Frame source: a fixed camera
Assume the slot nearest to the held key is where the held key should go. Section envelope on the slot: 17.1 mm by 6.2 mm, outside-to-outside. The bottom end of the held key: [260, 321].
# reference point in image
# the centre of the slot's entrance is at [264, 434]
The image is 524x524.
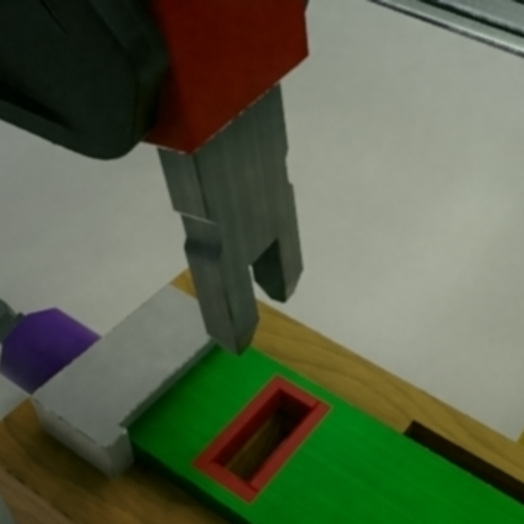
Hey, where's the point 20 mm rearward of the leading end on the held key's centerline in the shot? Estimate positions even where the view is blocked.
[236, 193]

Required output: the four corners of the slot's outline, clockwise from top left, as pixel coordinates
[279, 390], [310, 409], [247, 482], [214, 461]

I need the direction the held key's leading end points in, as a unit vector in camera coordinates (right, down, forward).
[0.08, 0.69, 0.72]

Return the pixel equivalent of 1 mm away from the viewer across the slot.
5.1

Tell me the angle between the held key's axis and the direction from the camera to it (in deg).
47

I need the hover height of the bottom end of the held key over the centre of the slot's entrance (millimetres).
29

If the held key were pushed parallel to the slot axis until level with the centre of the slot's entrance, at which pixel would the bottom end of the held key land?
[261, 442]

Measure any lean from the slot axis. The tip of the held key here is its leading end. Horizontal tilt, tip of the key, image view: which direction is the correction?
Left

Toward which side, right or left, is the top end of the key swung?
left

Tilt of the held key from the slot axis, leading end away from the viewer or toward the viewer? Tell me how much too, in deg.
4° toward

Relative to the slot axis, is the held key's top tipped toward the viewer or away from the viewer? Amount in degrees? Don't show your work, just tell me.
4° away

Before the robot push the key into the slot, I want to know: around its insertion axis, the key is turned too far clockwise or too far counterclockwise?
Too far counterclockwise

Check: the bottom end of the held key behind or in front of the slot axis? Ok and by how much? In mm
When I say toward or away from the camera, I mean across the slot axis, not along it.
2 mm in front

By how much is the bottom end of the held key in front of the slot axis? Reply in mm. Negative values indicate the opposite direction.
2
